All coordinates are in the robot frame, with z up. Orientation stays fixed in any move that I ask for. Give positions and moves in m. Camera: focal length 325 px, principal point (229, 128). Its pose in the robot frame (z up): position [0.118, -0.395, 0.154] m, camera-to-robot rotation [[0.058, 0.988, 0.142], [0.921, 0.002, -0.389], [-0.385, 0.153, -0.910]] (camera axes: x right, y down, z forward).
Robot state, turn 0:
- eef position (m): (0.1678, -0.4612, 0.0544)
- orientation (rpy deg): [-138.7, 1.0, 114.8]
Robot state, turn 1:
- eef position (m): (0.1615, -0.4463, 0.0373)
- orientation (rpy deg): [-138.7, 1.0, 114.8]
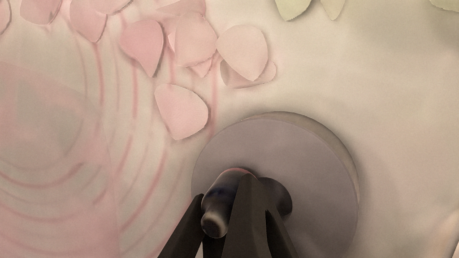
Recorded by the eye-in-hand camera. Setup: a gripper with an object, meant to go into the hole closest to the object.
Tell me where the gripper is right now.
(0.1615, -0.4463, 0.0373)

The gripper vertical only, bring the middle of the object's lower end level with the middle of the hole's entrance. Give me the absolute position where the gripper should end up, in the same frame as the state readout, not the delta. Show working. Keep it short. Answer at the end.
Now at (0.1615, -0.4463, 0.0373)
Move by (0.0000, 0.0000, -0.0039)
x: 0.1615 + 0.0000 = 0.1615
y: -0.4463 + 0.0000 = -0.4463
z: 0.0373 - 0.0039 = 0.0334
Answer: (0.1615, -0.4463, 0.0334)

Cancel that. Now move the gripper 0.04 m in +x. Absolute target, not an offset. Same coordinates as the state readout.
(0.2015, -0.4463, 0.0373)

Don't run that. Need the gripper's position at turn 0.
(0.1678, -0.4612, 0.0544)
